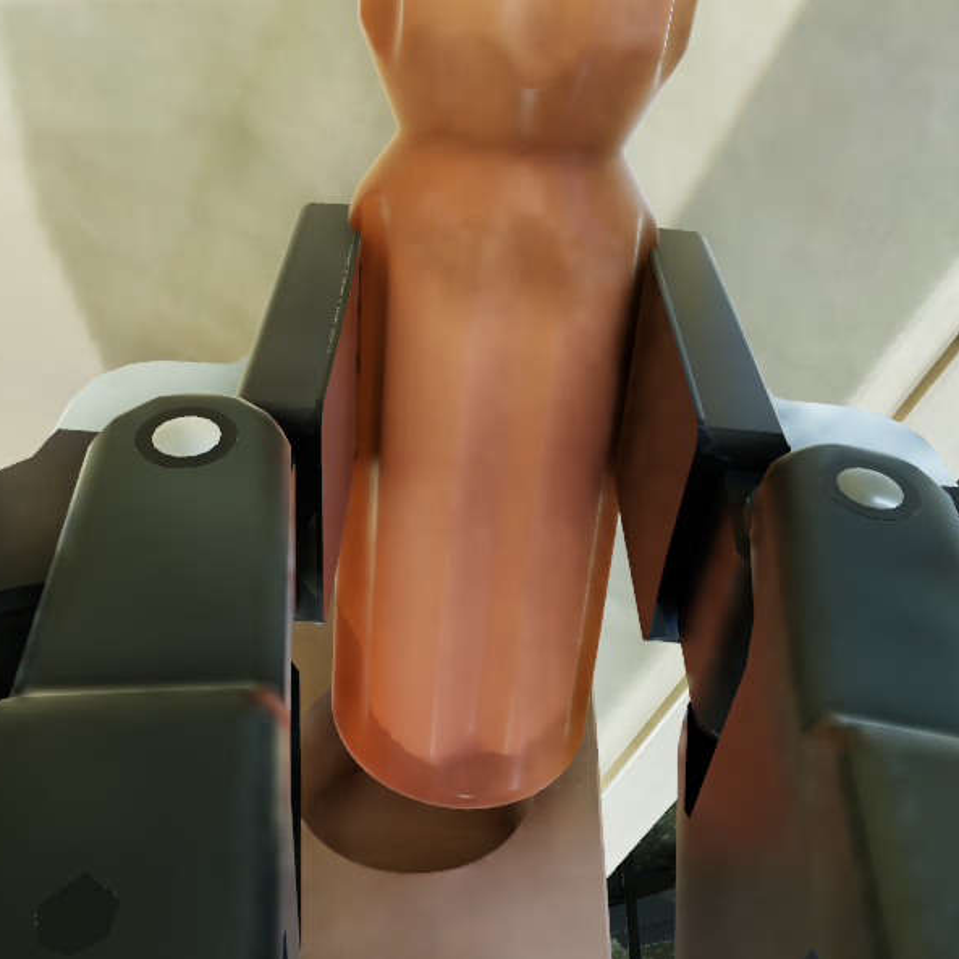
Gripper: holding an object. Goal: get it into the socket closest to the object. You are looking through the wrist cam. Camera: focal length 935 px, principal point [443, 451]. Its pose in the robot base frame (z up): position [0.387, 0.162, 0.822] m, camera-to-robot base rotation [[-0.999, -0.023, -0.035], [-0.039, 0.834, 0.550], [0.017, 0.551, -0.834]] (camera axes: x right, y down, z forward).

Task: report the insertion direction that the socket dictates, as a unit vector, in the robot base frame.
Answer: [0.00, 1.00, 0.00]
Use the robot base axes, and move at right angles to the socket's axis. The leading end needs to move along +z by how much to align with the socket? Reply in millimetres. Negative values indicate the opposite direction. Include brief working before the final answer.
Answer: Move right ≈ -5.3 mm, along [-1.00, 0.00, 0.05]
Move farther from the camera ≈ 1.9 mm, along [-0.05, 0.00, -1.00]
z: -5.3 × 0.05 + 1.9 × -1.0 = -2.2 mm
Answer: -2.2
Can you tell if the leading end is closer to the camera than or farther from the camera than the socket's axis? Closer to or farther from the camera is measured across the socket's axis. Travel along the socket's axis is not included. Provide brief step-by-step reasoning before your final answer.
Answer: Leading end at [456, 734], socket at [412, 757]
Gap along the axis ≈ 7.2 mm
Pushed straight in, it lands at [453, 772]
Its miss has a component of 12.7 px closer to the camera
Scale that way ≈ 6.53 px/mm
Offset = 12.7 / 6.53 = 1.9 mm
Answer: closer
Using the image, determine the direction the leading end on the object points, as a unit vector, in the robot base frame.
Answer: [0.04, 0.99, 0.17]
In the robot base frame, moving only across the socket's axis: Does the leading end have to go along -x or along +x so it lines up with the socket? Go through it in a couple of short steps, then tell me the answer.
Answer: Move right ≈ -5.3 mm, along [-1.00, 0.00, 0.05]
Move farther from the camera ≈ 1.9 mm, along [-0.05, 0.00, -1.00]
x: -5.3 × -1.0 + 1.9 × -0.05 = 5.2 mm
Answer: +x
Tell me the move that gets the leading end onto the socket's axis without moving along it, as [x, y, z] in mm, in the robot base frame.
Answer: [5.2, 0.0, -2.2]
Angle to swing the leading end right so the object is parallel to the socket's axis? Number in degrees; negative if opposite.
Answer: 2
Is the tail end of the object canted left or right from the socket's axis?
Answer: right
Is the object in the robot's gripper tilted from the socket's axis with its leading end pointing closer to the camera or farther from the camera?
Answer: closer
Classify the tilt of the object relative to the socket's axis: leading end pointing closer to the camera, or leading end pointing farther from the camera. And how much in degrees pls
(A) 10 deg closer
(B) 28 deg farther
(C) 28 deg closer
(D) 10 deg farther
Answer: A
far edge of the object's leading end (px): [456, 666]
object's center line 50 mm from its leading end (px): [496, 341]
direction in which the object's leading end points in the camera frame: [-0.07, 0.91, 0.40]
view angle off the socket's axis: 38 deg
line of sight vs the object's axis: 50 deg
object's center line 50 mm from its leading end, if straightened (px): [481, 374]
